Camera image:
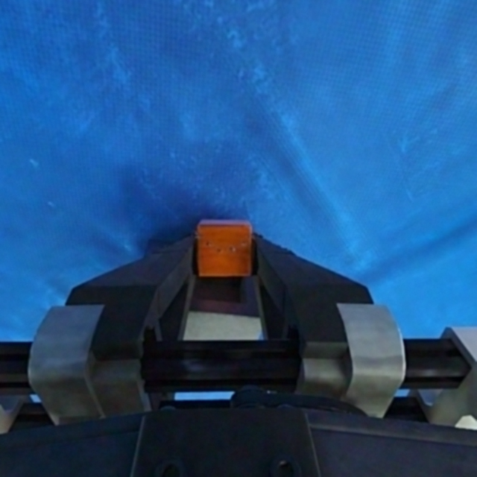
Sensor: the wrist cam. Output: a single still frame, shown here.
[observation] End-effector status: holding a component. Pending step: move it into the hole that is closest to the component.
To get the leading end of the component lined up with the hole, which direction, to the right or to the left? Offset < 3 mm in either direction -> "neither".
neither
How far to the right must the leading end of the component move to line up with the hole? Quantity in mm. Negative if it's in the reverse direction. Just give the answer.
-0.2
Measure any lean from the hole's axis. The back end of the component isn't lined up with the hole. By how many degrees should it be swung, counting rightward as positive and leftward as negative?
+11°
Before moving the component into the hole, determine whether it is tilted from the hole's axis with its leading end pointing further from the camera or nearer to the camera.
Nearer
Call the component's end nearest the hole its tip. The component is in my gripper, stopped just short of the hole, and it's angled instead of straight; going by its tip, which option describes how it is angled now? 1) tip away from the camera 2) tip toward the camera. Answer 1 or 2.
2
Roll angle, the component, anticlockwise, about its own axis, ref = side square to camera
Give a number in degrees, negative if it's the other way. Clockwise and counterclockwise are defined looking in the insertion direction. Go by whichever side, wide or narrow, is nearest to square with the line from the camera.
0
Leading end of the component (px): (224,269)
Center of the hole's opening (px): (221,283)
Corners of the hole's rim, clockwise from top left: (197,264), (244,269), (247,304), (194,298)
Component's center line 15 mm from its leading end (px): (224,241)
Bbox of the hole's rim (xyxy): [194, 264, 247, 304]
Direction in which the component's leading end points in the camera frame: [-0.01, 0.99, 0.15]
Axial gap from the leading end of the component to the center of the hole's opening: 9.4 mm
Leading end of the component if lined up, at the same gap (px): (224,269)
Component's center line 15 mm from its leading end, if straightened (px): (229,246)
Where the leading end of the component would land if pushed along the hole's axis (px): (221,283)
